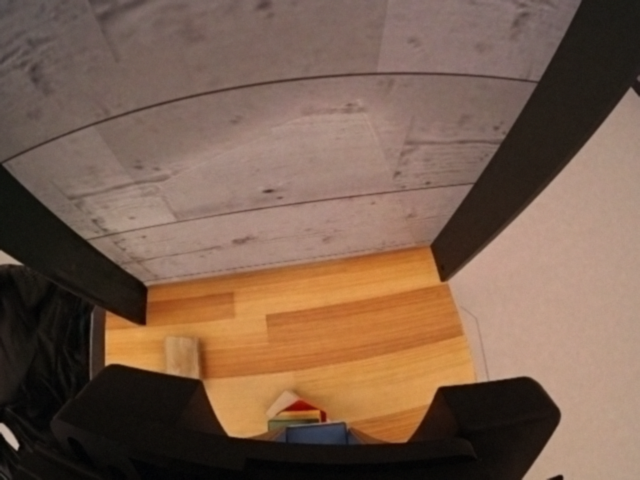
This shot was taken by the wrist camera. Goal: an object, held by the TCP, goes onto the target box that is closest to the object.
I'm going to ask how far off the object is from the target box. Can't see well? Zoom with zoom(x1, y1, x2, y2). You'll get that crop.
zoom(230, 300, 410, 480)
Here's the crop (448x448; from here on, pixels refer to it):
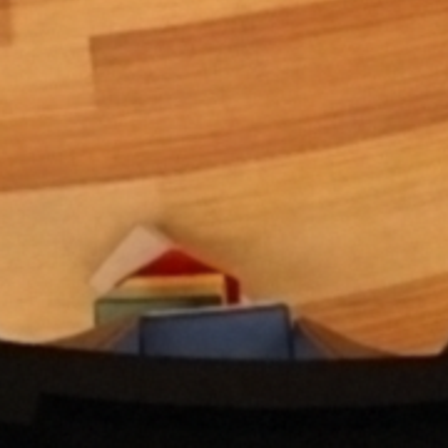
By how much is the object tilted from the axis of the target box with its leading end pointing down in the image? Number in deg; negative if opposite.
+6
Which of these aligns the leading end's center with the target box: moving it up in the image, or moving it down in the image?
Up
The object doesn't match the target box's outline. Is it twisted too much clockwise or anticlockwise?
anticlockwise
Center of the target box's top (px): (160, 357)
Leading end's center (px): (219, 373)
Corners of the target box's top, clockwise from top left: (92, 299), (221, 295), (229, 412), (100, 415)
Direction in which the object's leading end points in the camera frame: [-0.01, 0.52, 0.86]
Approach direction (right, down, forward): [-0.01, 0.42, 0.91]
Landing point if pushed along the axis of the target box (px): (218, 366)
